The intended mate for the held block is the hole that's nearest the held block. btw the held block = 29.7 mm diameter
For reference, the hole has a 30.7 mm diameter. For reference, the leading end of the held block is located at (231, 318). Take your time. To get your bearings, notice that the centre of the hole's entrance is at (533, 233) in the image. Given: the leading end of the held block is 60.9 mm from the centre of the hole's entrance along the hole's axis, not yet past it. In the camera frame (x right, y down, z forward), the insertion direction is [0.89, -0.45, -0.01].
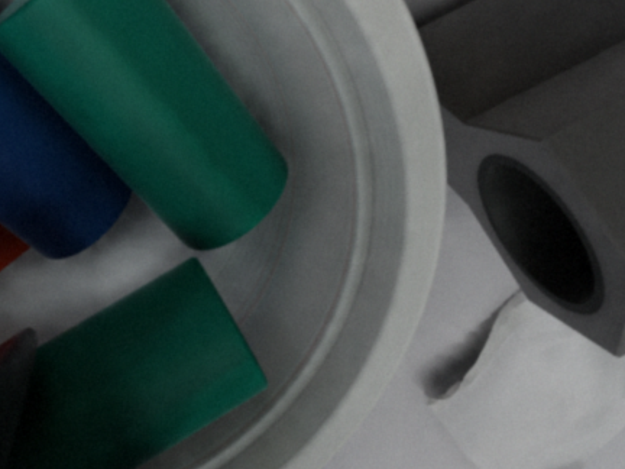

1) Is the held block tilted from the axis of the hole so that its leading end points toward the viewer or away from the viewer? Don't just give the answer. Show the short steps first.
Leading end at (231, 318)
30 mm back along its center line: (100, 397)
If it were straight, that would be at (99, 386)
The difference has a component of 4.0 px toward the viewer
At about 1.58 px/mm, that's 4.0 / 1.58 = 2.5 mm
Its rear end leans asin(2.5 / 30) = 5° that way, so its leading end points away from the viewer
Answer: away
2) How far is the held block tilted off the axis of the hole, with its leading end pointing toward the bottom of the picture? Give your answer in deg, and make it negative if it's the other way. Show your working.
Leading end at (231, 318)
30 mm back along its center line: (100, 397)
If it were straight, that would be at (99, 386)
The difference has a component of 11.2 px toward the bottom of the picture
At about 5.16 px/mm, that's 11.2 / 5.16 = 2.2 mm
Its rear end leans asin(2.2 / 30) = 4° that way, so its leading end points toward the top of the picture
Answer: -4
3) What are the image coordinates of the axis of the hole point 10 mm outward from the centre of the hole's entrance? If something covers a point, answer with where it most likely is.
(488, 256)
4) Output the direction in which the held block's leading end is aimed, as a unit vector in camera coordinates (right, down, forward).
[0.86, -0.49, 0.10]
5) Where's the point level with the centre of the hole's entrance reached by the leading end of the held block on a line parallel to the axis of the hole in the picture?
(502, 181)
